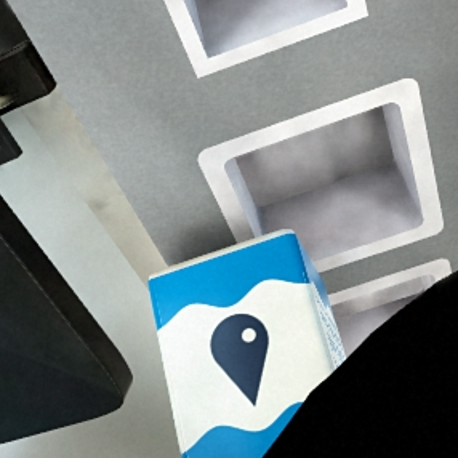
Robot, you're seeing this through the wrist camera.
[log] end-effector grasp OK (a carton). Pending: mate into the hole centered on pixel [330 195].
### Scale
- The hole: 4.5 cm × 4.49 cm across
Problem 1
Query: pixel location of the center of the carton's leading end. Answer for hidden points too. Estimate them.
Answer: [238, 273]
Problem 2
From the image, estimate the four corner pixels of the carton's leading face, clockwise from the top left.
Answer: [144, 271], [289, 221], [319, 275], [196, 316]
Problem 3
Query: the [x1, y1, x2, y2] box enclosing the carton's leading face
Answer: [144, 221, 319, 316]
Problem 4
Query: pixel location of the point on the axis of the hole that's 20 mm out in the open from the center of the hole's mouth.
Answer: [348, 249]
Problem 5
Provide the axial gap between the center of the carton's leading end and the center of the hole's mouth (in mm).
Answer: 6.3 mm
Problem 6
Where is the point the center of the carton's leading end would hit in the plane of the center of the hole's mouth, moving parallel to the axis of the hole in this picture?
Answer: [235, 257]
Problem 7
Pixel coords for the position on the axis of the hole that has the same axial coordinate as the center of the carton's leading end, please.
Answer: [335, 211]
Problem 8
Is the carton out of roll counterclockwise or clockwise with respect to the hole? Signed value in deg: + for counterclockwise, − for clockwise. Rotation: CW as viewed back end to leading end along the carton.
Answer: +2.3
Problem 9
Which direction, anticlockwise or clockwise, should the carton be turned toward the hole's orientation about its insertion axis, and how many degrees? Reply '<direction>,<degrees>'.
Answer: clockwise,2.3
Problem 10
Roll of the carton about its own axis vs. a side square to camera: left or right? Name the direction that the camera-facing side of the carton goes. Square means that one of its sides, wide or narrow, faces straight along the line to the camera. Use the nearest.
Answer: left
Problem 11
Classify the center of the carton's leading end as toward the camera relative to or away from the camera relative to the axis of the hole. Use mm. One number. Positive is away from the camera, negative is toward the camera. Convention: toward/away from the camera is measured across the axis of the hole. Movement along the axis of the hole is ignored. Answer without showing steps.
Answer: +13.1
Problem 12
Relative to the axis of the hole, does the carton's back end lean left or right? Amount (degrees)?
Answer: right, 0.7°
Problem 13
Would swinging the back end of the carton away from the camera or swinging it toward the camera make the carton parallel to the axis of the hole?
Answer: toward
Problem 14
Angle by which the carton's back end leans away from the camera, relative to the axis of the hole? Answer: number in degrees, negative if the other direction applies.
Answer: +18.7
